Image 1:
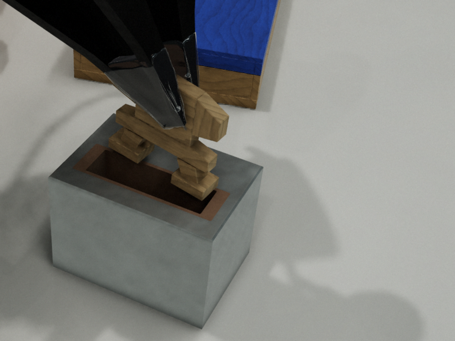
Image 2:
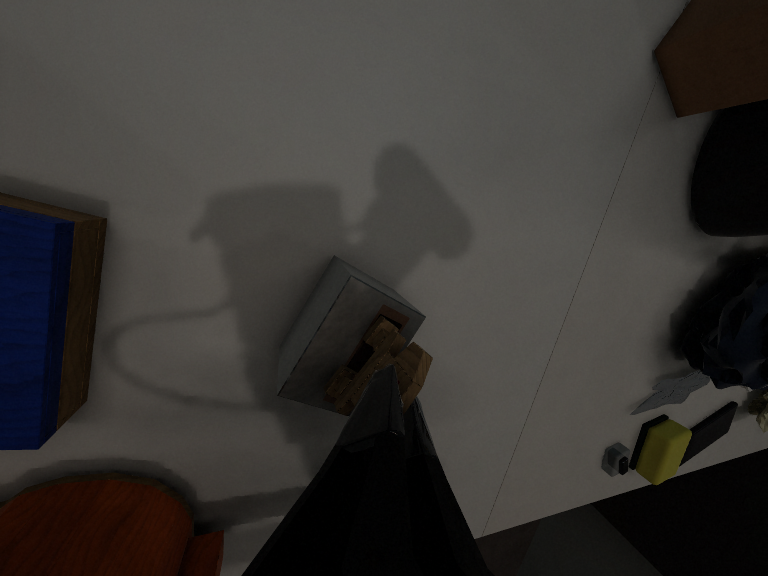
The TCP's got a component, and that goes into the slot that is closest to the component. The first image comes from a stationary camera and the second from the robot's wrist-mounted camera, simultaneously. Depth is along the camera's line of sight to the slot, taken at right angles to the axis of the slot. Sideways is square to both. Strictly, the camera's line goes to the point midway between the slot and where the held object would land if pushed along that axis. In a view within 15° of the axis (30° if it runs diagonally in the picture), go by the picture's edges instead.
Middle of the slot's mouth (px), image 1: (151, 180)
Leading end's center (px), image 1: (162, 166)
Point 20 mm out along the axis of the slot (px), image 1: (153, 140)
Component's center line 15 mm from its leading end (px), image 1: (165, 137)
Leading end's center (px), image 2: (360, 355)
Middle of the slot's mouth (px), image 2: (366, 358)
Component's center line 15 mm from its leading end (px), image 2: (370, 371)
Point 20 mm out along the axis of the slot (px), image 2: (378, 381)
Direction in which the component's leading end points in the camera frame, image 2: [-0.39, -0.26, 0.88]
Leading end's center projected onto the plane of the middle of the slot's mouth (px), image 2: (358, 352)
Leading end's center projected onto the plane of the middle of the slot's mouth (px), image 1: (161, 173)

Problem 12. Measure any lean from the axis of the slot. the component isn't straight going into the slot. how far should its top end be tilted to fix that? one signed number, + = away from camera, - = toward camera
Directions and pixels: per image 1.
+4°

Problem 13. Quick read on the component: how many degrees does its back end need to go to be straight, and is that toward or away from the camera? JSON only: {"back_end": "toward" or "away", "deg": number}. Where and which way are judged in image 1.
{"back_end": "away", "deg": 4}

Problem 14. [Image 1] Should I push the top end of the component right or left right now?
Left

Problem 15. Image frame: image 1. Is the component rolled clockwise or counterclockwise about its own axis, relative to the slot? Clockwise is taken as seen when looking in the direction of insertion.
Clockwise

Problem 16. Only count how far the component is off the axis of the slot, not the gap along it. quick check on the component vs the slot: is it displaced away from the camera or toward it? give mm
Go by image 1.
away from the camera, 5.0 mm

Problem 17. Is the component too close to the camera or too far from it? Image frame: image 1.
Too far

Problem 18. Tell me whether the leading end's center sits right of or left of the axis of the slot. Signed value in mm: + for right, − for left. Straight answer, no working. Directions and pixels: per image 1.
4.0

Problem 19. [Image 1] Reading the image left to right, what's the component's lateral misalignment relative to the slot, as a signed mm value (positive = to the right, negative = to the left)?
+4.0 mm
